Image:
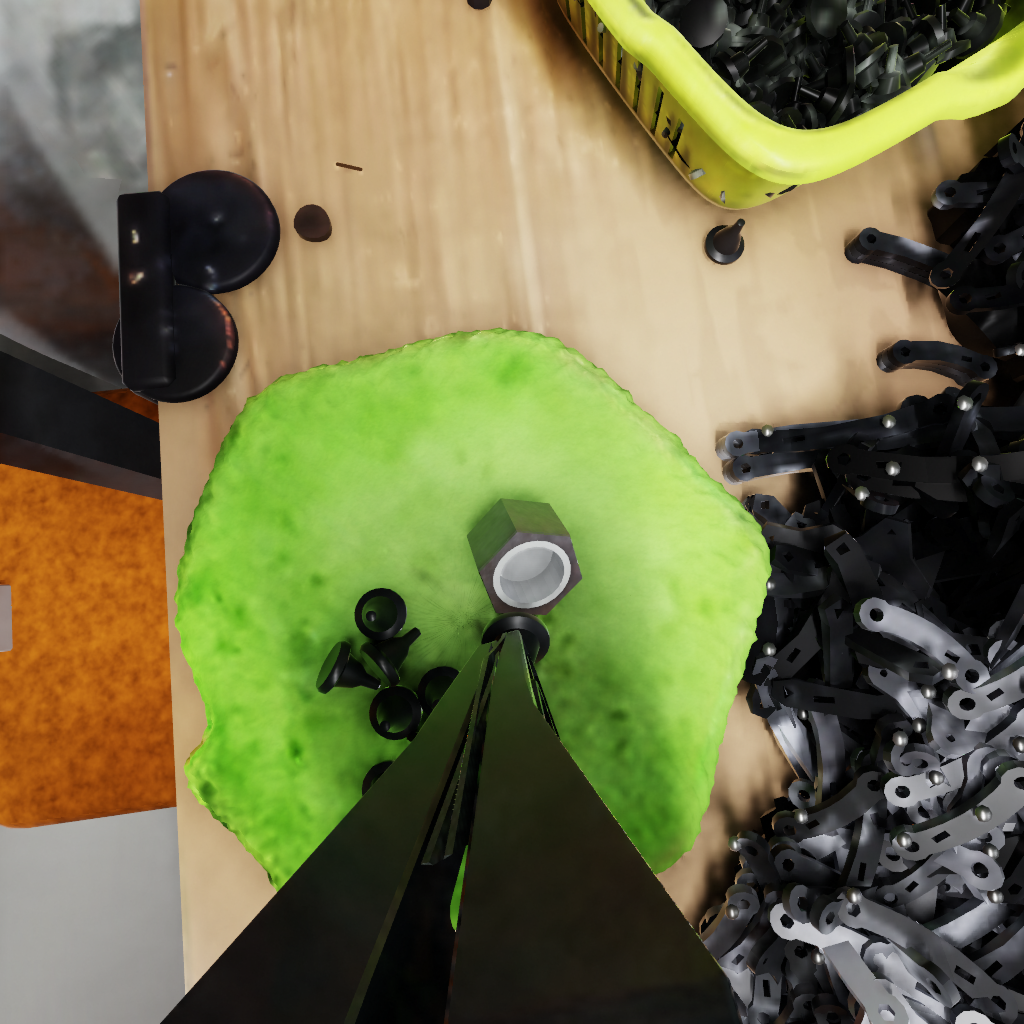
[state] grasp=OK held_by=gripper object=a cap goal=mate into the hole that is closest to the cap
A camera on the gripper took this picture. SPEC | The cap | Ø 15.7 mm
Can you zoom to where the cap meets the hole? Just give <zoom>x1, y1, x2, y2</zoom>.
<zoom>400, 530, 600, 730</zoom>
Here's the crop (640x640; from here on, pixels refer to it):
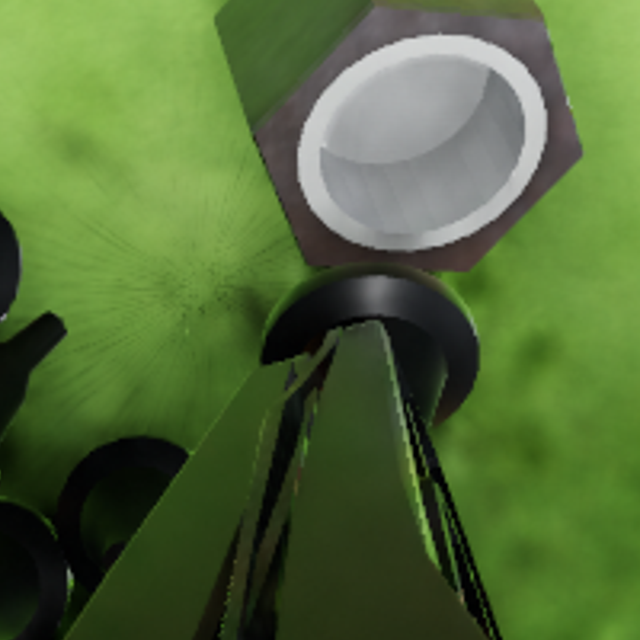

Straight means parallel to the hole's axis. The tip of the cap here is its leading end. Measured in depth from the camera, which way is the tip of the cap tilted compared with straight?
Away from the camera

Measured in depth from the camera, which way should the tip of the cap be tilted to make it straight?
Toward the camera

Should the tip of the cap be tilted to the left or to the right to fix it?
The tip should be tilted to the left.

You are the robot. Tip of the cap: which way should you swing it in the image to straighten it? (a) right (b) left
b

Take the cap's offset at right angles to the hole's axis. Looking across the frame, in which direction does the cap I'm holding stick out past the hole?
To the left.

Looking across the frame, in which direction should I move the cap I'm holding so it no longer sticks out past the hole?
To the right.

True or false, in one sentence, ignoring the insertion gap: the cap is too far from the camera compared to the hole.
True, it is too far from the camera.

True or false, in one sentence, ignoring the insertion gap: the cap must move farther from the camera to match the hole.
False, it must not move farther from the camera.
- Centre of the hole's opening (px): x=423, y=146
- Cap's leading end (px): x=368, y=338
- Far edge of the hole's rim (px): x=454, y=223
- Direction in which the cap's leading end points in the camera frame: [-0.05, -0.47, 0.88]
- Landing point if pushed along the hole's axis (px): x=318, y=201
